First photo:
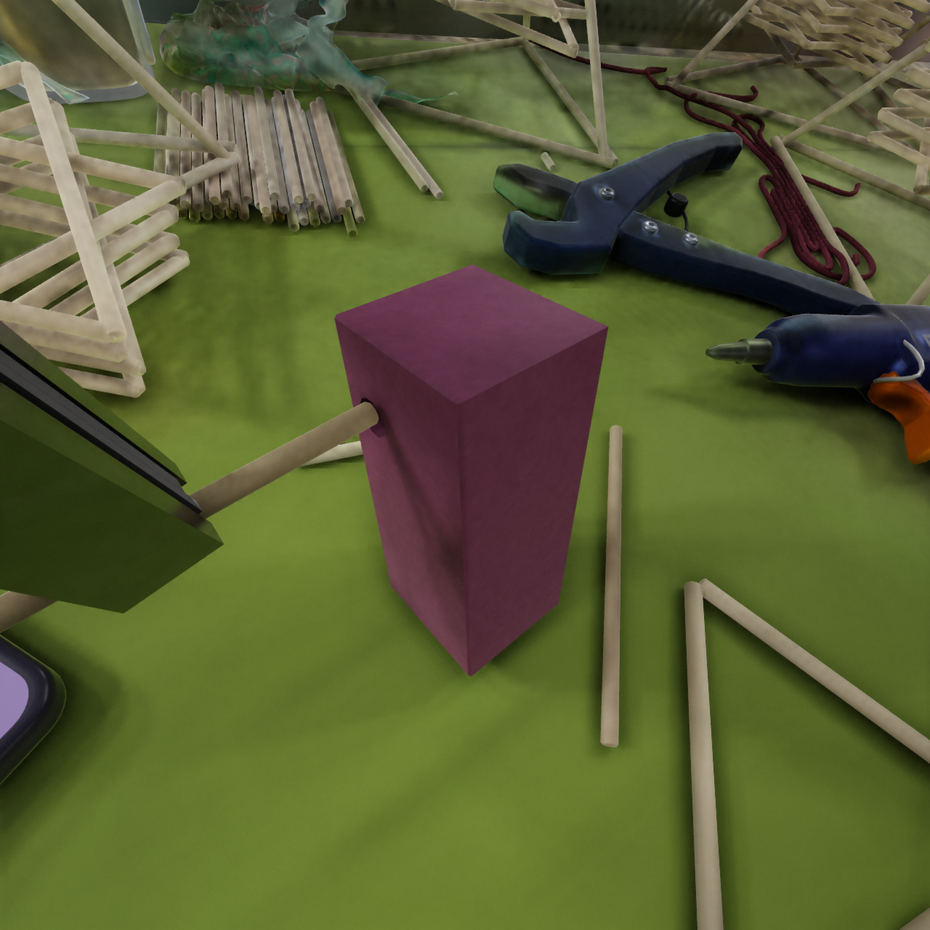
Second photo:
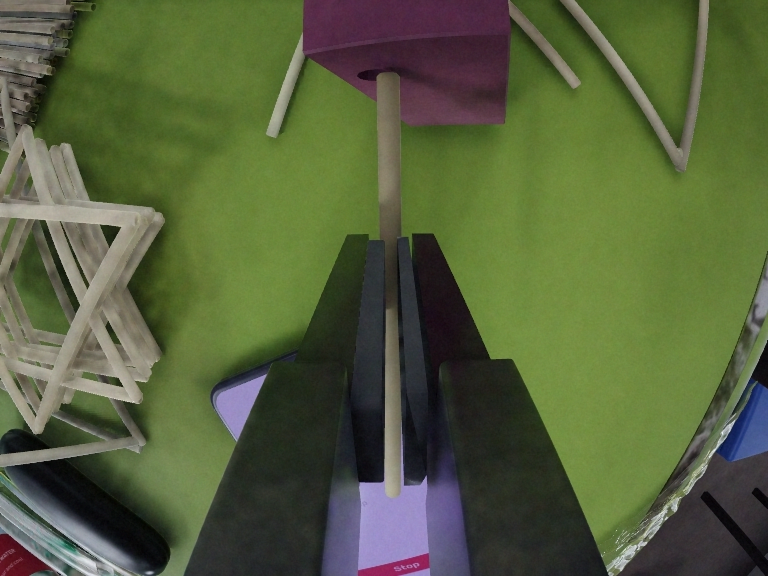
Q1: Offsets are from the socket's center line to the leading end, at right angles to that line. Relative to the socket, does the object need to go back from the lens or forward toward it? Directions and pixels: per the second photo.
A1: Back from the lens, 4.7 mm.

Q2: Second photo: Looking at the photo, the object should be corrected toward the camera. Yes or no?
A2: No

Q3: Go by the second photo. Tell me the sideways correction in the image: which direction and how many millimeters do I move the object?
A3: Left, 1.9 mm

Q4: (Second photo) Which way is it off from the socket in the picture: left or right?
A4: Right

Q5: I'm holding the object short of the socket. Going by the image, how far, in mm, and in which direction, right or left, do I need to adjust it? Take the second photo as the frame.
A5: 1.9 mm, left

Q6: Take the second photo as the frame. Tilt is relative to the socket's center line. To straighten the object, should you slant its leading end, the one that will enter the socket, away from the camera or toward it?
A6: away

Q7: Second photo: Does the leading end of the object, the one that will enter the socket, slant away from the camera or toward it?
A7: toward
